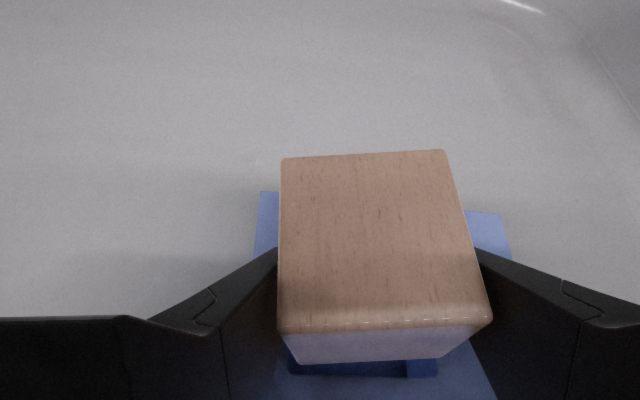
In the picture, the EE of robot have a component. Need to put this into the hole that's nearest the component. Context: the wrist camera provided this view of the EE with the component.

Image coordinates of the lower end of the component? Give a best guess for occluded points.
(362, 288)
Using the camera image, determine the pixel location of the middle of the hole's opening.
(361, 296)
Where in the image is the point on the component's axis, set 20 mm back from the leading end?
(366, 266)
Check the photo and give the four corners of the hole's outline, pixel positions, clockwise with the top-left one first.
(294, 226), (419, 236), (439, 378), (286, 374)
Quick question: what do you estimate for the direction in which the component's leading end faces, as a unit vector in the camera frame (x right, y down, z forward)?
[0.04, 0.53, 0.85]
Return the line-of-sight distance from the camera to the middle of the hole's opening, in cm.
13.6 cm
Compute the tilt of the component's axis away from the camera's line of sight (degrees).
19
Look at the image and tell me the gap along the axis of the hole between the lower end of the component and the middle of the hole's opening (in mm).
7
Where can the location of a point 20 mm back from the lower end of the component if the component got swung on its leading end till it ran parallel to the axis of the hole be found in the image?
(380, 268)
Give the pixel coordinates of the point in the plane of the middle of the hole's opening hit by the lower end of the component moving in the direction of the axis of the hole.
(357, 294)
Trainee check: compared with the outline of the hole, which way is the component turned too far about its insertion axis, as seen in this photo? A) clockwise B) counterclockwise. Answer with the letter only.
B
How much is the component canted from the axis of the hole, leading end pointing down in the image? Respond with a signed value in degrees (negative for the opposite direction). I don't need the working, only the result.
1
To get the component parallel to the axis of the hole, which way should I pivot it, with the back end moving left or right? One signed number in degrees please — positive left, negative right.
-12
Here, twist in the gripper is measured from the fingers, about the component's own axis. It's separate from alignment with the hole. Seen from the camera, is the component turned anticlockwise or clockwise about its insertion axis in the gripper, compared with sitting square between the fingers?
Anticlockwise
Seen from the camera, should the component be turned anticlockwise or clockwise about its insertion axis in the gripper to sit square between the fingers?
Clockwise
